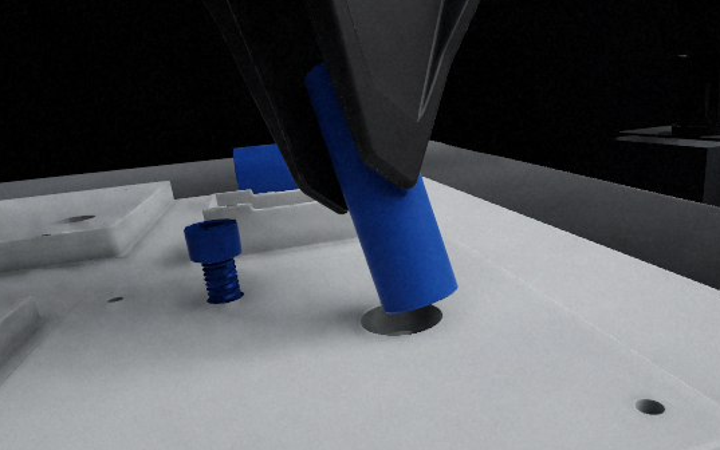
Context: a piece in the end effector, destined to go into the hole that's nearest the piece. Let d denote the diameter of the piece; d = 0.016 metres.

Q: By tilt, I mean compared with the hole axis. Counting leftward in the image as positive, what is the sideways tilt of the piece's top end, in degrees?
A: 14°

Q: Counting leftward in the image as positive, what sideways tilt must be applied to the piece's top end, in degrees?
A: -14°

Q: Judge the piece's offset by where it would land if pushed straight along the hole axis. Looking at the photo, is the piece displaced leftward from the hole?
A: No

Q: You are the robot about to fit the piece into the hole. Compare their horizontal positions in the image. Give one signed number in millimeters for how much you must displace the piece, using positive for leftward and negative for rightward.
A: +4.5 mm

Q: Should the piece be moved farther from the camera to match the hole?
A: Yes

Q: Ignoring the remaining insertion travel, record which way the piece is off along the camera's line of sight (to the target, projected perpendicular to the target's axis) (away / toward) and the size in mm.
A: Toward, 2.8 mm

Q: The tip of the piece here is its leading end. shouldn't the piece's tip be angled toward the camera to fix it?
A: no

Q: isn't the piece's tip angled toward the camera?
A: yes
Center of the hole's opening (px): (401, 316)
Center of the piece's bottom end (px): (421, 300)
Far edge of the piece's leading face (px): (421, 293)
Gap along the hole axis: 4.5 mm
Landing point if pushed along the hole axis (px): (423, 320)
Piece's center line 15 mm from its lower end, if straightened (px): (415, 229)
